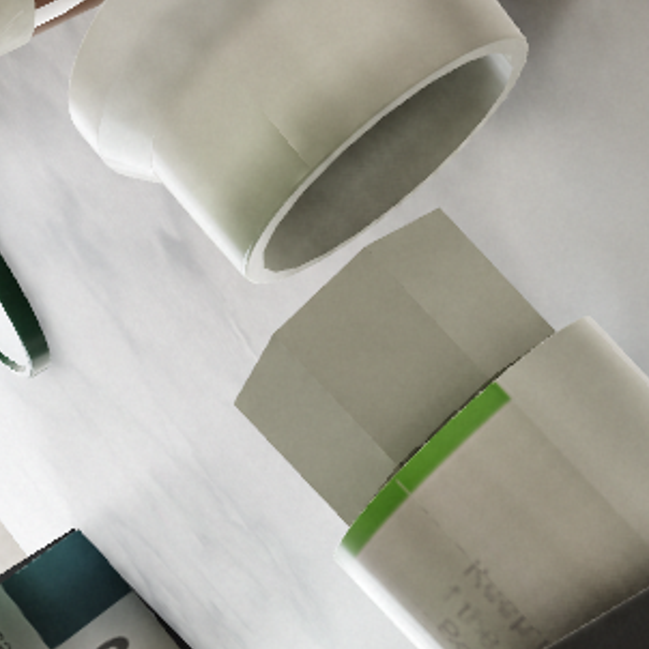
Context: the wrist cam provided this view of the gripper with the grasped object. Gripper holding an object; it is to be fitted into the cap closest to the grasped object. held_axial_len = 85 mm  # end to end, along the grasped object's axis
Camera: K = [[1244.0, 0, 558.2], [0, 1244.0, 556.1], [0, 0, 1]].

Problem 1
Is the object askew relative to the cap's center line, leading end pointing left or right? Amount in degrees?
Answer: 4 degrees left
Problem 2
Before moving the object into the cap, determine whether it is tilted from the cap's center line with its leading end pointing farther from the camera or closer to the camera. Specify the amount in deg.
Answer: 5 degrees farther
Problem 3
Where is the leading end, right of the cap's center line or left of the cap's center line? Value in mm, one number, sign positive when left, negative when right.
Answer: +10.2
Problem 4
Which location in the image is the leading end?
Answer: [346, 315]
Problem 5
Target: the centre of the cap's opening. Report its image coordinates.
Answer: [389, 166]
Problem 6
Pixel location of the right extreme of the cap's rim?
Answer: [513, 62]
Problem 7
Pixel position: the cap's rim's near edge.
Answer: [369, 127]
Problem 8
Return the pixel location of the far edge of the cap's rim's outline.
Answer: [404, 197]
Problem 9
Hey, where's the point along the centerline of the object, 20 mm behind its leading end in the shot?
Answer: [513, 493]
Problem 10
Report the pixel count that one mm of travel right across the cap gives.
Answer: 12.7
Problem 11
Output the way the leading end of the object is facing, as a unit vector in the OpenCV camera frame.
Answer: [-0.68, -0.73, -0.01]
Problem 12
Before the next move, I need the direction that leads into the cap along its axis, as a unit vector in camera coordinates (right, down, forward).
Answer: [-0.63, -0.77, -0.09]
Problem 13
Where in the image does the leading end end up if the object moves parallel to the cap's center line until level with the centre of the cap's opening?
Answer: [295, 253]
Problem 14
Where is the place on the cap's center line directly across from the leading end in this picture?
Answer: [440, 230]
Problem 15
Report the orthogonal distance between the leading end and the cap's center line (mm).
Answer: 10.4
